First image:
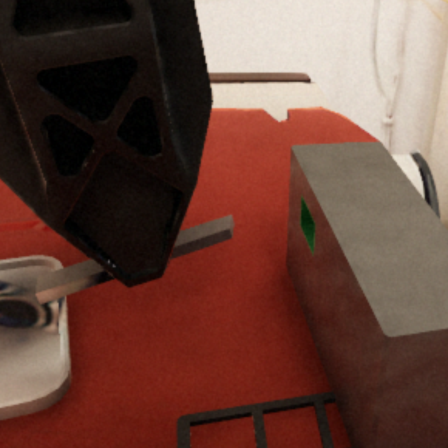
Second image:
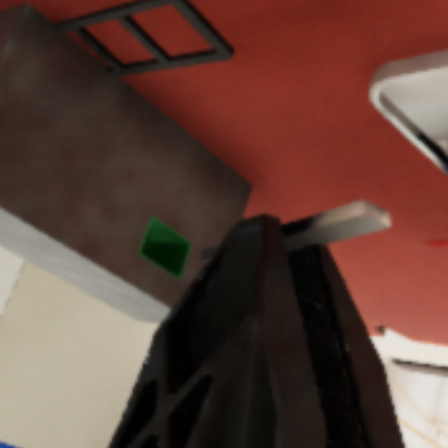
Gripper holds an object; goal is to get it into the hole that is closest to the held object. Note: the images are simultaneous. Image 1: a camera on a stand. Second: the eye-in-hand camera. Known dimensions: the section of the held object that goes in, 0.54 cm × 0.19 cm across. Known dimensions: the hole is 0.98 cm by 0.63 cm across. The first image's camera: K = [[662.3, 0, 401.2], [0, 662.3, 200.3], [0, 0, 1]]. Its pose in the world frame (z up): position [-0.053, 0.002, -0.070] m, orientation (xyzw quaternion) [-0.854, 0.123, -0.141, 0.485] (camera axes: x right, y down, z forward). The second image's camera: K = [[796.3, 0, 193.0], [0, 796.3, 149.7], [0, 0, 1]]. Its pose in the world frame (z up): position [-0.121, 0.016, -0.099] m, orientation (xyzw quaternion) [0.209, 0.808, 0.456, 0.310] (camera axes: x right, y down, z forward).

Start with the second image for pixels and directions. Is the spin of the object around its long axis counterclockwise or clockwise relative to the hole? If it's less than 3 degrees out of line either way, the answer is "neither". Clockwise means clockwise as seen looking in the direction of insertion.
Counterclockwise

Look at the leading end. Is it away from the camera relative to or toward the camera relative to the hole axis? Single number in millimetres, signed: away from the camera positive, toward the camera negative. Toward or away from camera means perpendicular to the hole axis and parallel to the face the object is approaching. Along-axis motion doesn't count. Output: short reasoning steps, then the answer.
The second image: leading end at [208, 262], hole at [166, 248]
The first image: leading end at [236, 224], hole at [307, 224]
Let g be the gap along the axis, d the offset away from the second image's camera, and s the offset downward in the second image
s ≈ 1.9 mm
In the second image it looks 6.5 mm out along the axis: 0.7 g + 0.72 d - 0.01 s = 6.5
In the first image it looks 11.8 mm out along the axis: 0.97 g + 0.22 d - 0.04 s = 11.8
Solving: g = 13.1 mm, d = -3.7 mm
Answer: -3.7

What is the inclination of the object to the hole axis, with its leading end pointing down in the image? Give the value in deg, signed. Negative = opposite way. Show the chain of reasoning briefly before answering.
Leading end at [208, 262]
30 mm back along its center line: [373, 216]
If it were straight, that would be at [384, 272]
The difference has a component of 55.2 px up in the image
At about 8.05 px/mm, that's 55.2 / 8.05 = 6.9 mm
Its back end leans asin(6.9 / 30) = 13° that way, so its leading end points down in the image
Answer: 13
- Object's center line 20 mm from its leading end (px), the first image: [113, 264]
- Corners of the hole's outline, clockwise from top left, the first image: [302, 196], [314, 224], [313, 253], [300, 225]
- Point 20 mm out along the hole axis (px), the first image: [192, 234]
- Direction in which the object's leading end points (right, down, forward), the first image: [0.88, -0.31, 0.37]
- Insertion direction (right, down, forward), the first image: [0.93, -0.07, 0.36]
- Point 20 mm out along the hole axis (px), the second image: [260, 252]
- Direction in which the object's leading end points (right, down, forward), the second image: [-0.67, 0.29, 0.68]
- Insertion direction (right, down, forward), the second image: [-0.72, 0.06, 0.69]
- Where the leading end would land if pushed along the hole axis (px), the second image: [149, 258]
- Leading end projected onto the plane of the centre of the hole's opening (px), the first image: [311, 217]
